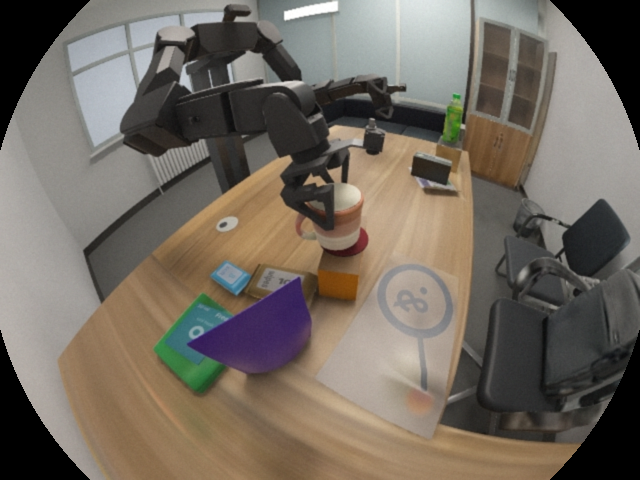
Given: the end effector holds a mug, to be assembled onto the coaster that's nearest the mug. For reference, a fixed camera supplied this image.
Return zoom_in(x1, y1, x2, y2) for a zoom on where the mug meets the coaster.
zoom_in(270, 170, 390, 290)
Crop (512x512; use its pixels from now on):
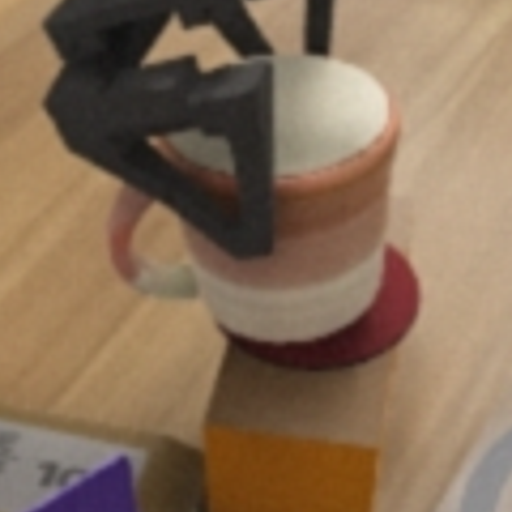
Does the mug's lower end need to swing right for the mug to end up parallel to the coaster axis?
no
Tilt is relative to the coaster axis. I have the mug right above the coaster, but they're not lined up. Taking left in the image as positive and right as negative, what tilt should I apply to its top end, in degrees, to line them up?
-3°
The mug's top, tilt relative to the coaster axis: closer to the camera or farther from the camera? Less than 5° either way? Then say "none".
none
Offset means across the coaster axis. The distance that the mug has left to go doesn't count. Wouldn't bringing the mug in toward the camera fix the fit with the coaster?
No
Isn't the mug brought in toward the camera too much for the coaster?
Yes
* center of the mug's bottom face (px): [289, 279]
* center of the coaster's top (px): [314, 288]
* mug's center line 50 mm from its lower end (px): [281, 180]
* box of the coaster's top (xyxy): [207, 221, 420, 367]
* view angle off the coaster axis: 47°
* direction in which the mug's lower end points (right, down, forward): [0.11, 0.73, 0.68]
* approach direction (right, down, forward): [0.06, 0.72, 0.69]
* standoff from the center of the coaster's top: 0.0135 m
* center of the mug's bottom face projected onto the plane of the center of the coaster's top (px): [289, 302]
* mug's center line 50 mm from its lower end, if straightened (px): [288, 181]
